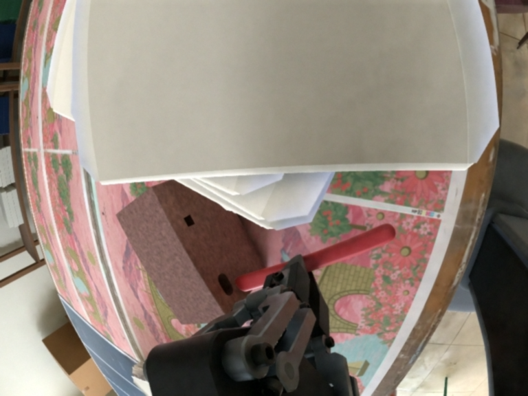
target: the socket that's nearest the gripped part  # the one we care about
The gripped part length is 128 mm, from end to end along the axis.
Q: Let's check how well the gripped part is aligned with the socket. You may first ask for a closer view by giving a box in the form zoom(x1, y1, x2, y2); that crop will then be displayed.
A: zoom(180, 230, 280, 330)
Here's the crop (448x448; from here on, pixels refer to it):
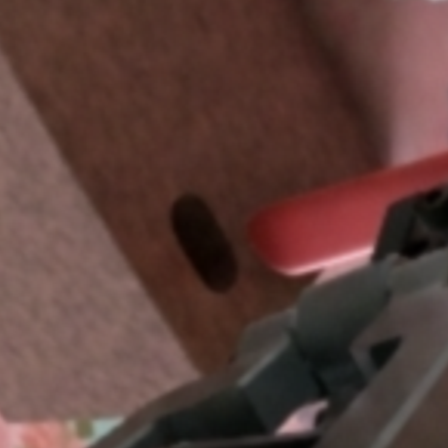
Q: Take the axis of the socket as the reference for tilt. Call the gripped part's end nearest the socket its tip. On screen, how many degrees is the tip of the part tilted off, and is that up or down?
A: 3°, down
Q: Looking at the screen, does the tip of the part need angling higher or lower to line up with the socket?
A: Higher
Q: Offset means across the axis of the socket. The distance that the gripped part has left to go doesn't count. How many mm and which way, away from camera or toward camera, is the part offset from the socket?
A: 9.1 mm away from the camera.
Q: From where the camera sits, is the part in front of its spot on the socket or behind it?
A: behind
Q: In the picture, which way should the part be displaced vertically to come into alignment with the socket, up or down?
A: Up
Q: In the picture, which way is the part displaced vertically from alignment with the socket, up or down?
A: Down
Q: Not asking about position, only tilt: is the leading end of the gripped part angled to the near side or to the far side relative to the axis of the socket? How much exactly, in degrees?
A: Far side, 5°
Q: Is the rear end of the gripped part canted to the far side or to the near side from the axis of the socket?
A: Near side
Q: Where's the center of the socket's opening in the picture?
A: (205, 243)
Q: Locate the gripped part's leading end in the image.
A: (257, 247)
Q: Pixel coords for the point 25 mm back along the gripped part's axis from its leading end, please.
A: (359, 217)
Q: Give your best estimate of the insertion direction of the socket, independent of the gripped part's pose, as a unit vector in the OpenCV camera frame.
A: [-0.82, 0.36, 0.45]
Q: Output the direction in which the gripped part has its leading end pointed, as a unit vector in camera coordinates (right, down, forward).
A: [-0.75, 0.42, 0.51]
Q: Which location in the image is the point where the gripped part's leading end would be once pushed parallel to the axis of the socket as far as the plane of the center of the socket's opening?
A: (240, 251)
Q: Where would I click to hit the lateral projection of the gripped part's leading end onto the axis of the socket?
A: (222, 239)
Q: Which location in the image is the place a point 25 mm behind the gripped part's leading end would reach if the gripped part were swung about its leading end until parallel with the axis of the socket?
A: (369, 222)
